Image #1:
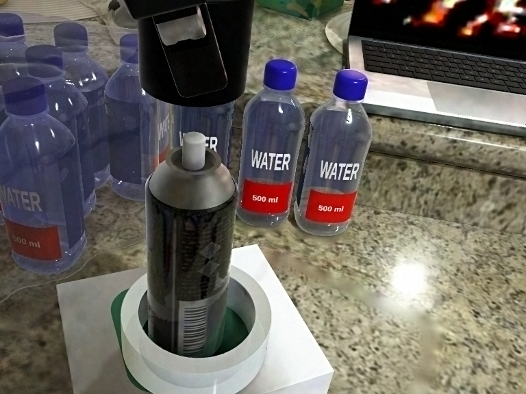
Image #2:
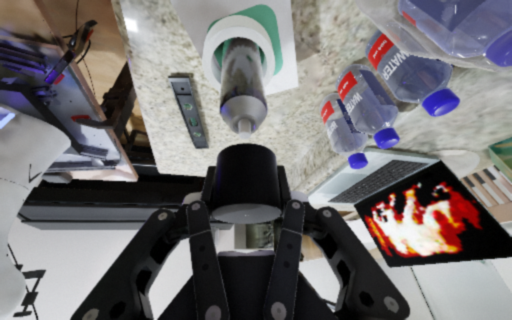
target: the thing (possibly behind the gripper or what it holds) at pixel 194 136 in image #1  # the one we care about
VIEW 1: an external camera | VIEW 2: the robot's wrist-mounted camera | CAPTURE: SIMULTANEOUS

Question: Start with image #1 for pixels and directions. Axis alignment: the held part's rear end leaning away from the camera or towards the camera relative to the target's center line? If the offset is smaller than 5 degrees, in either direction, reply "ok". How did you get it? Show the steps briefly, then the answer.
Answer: Leading end at (193,81)
10 mm back along its center line: (193,62)
If it were straight, that would be at (193,62)
The difference has a component of 0.3 px towards the camera
At about 0.81 px/mm, that's 0.3 / 0.81 = 0.4 mm
Its rear end leans asin(0.4 / 10) = 2° that way, so its leading end points away from the camera
So: ok

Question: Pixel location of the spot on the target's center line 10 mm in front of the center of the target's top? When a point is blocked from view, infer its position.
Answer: (195,119)

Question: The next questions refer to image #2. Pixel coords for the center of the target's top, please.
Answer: (244,136)

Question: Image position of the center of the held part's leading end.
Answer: (246,161)

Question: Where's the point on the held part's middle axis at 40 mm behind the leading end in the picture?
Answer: (247,205)

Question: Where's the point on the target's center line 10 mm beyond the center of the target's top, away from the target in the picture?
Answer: (245,144)

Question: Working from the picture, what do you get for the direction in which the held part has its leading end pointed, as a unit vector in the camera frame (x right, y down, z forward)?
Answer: [-0.03, -0.84, 0.54]

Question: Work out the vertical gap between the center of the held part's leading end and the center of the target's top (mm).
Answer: 30.0 mm

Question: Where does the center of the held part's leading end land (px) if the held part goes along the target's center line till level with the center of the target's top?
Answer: (245,134)

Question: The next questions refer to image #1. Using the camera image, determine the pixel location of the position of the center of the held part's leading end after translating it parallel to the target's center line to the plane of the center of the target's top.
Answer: (191,135)
